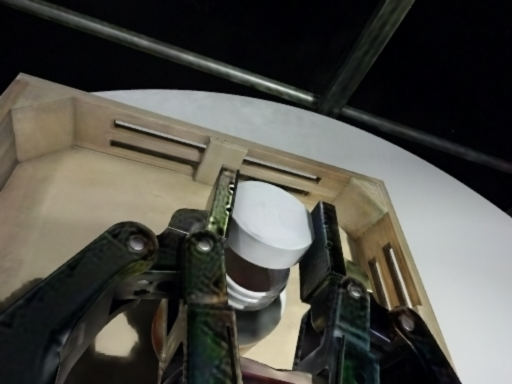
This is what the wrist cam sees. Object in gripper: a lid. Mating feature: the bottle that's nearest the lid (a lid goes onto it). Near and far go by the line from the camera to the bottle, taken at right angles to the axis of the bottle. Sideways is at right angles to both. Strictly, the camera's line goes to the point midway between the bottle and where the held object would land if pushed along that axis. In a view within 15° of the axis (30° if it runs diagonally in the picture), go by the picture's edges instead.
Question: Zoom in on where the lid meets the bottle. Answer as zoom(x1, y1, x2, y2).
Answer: zoom(140, 200, 320, 380)
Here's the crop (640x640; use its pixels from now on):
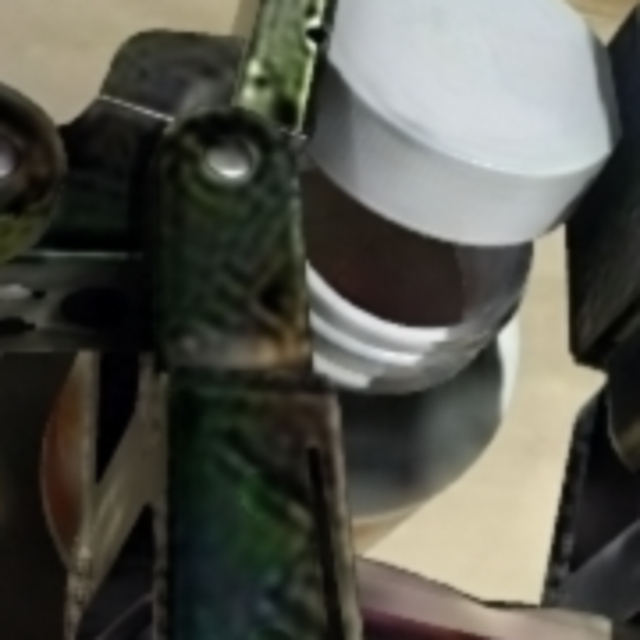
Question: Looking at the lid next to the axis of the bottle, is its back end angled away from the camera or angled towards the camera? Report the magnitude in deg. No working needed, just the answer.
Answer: 10° away
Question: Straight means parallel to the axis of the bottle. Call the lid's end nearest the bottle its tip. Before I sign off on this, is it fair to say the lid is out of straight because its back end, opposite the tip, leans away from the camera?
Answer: Yes
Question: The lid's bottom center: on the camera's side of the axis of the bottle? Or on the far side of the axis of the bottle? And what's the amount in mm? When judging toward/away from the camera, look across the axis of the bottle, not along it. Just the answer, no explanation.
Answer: 4 mm to the far side
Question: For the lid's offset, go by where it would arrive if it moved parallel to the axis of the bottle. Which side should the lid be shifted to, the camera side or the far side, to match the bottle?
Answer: The camera side, 4 mm.
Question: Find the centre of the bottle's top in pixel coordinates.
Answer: [405, 203]
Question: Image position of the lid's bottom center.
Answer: [432, 112]
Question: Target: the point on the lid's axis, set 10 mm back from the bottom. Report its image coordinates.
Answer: [466, 51]
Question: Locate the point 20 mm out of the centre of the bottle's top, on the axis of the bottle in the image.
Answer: [474, 114]
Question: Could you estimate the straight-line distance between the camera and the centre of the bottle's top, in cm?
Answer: 15.0 cm
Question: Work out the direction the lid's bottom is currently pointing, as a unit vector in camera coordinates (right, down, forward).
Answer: [-0.38, 0.76, 0.54]
